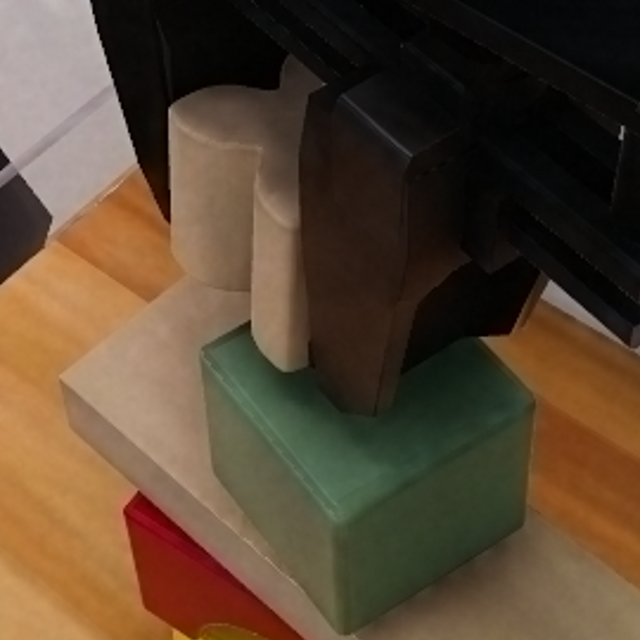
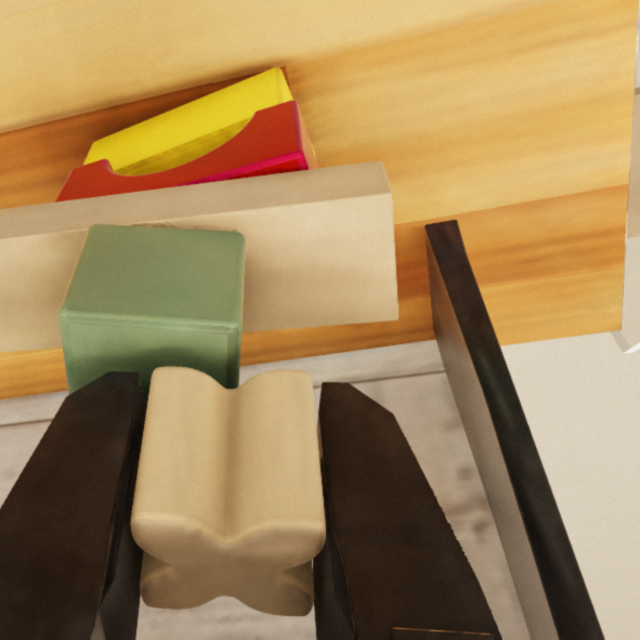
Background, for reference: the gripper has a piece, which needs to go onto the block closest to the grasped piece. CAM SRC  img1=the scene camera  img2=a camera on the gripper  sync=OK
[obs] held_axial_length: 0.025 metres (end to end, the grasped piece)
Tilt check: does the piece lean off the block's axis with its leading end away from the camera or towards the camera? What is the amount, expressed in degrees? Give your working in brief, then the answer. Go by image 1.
If it were straight, the piece would be seen about 39° from end-on
It's seen about 43° from end-on
Its tail end leans 43 - 39 = 4° away from the camera, so its leading end points towards the camera
Final answer: Towards, 4°
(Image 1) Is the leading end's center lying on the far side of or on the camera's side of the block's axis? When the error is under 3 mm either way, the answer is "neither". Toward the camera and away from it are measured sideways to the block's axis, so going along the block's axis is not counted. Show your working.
Image 1: leading end at (306, 274), block at (362, 367)
Image 2: leading end at (230, 415), block at (150, 389)
Let g be the gap along the axis, d the offset away from image 1's camera, and s the offset to the right in image 1
s ≈ -6.5 mm
In image 1 it looks 11.1 mm out along the axis: 0.59 g + 0.81 d + 0.02 s = 11.1
In image 2 it looks 13.4 mm across the axis (right is positive): 0.9 d - 0.43 s = 13.4
Solving: g = 2.9 mm, d = 11.8 mm
Final answer: Far side
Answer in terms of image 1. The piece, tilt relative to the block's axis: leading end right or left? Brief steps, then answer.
Leading end at (306, 274)
10 mm back along its center line: (309, 216)
If it were straight, that would be at (304, 220)
The difference has a component of 5.3 px right
At about 8.63 px/mm, that's 5.3 / 8.63 = 0.6 mm
Its tail end leans asin(0.6 / 10) = 3° that way, so its leading end points left
Final answer: Left
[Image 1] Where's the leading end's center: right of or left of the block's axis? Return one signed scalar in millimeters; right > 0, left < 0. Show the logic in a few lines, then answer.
Leading end at (306, 274), block at (362, 367)
Gap along the axis ≈ 3.0 mm
Pushed straight on, it lands at (306, 289)
Its miss has a component of 54.4 px left
Scale that way ≈ 8.43 px/mm
Offset = 54.4 / 8.43 = 6.5 mm
Final answer: -6.5
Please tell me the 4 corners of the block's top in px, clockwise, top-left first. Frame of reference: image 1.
(193, 344), (388, 236), (541, 392), (333, 516)
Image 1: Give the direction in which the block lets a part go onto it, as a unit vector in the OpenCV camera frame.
[0.11, 0.67, 0.74]
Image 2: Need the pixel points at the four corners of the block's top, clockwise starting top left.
(56, 316), (241, 328), (234, 455), (73, 442)
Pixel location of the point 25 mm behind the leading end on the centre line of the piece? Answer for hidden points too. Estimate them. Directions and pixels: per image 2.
(226, 572)
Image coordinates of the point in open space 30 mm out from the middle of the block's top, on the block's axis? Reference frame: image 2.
(118, 561)
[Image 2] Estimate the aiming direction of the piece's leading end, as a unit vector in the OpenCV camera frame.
[0.08, -0.60, 0.79]
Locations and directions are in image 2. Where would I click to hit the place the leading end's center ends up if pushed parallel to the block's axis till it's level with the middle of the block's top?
(231, 401)
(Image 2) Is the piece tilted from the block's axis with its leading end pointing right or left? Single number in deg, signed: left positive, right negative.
1
